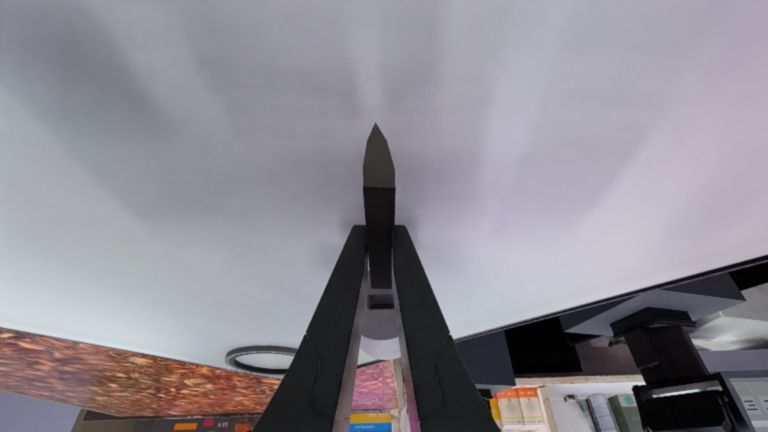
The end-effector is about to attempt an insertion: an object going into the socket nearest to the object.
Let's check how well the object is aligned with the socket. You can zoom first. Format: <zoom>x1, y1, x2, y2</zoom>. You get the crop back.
<zoom>330, 250, 440, 360</zoom>
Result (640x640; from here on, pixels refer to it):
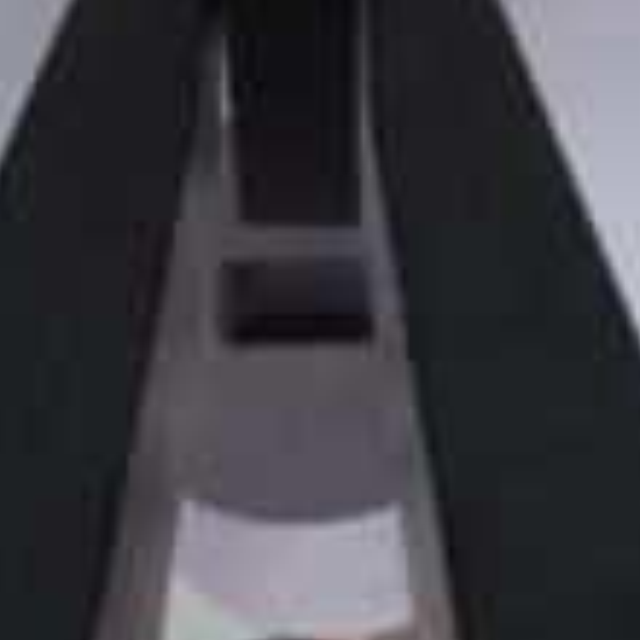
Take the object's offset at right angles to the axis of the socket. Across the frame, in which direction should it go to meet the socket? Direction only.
left
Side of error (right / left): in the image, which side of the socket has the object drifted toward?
Right
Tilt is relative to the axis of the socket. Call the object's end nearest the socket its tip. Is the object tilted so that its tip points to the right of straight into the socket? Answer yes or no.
no
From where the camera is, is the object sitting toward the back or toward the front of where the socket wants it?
front
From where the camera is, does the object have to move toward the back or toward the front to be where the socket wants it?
back
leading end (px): [300, 217]
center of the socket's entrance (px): [304, 300]
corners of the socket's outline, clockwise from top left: [216, 260], [392, 254], [395, 341], [214, 347]
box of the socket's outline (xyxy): [214, 254, 395, 347]
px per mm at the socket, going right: 12.8
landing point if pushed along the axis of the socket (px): [323, 352]
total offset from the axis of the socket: 4.5 mm
